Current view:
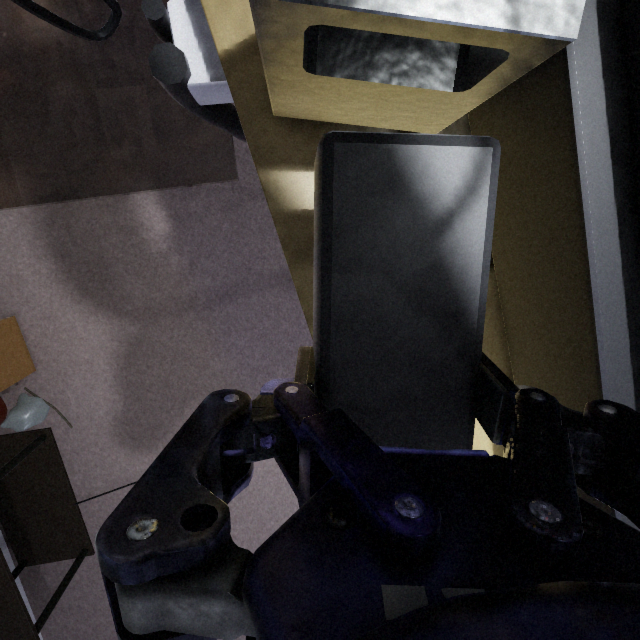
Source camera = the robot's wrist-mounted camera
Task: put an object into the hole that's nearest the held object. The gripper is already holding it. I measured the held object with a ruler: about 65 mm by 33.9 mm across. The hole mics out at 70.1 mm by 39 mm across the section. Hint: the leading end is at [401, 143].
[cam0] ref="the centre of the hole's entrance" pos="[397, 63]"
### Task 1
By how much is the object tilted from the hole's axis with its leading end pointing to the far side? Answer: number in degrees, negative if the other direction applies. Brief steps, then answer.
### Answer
If it were straight, the object would be seen about 77° from end-on
It's seen about 75° from end-on
Its rear end leans 77 - 75 = 2° to the near side, so its leading end points to the far side
Answer: 2

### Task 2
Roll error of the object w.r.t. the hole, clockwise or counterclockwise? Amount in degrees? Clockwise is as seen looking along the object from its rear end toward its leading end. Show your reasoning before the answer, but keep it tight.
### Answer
Across its leading end, its midline runs from [319, 140] to [480, 145]
Matched to the hole, that would run from [319, 140] to [480, 145]
So it's rolled about 0°
Answer: 0°

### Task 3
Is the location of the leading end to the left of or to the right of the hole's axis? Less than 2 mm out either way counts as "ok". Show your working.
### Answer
Leading end at [401, 143], hole at [397, 63]
Gap along the axis ≈ 27.8 mm
Pushed straight in, it lands at [412, 60]
Its miss has a component of 14.3 px right
Scale that way ≈ 2.76 px/mm
Offset = 14.3 / 2.76 = 5.2 mm
Answer: right

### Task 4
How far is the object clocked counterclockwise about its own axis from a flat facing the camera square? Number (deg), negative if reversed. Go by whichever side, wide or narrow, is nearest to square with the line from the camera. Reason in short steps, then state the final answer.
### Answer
Across its leading end, its midline runs from [319, 140] to [480, 145]
Square to the camera, that would run from [321, 147] to [488, 139]
So it's rolled about 15° clockwise
Answer: -15

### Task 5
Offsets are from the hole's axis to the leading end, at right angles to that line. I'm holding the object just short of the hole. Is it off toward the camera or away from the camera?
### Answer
It's off toward the camera.

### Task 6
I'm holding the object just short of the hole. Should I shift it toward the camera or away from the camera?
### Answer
I should shift it away from the camera.

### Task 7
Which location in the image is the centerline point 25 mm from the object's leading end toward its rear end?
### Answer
[397, 211]

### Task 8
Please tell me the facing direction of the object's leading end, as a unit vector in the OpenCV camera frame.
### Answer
[0.01, -0.98, -0.18]

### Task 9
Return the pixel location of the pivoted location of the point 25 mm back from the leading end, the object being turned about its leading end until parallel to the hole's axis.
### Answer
[392, 211]
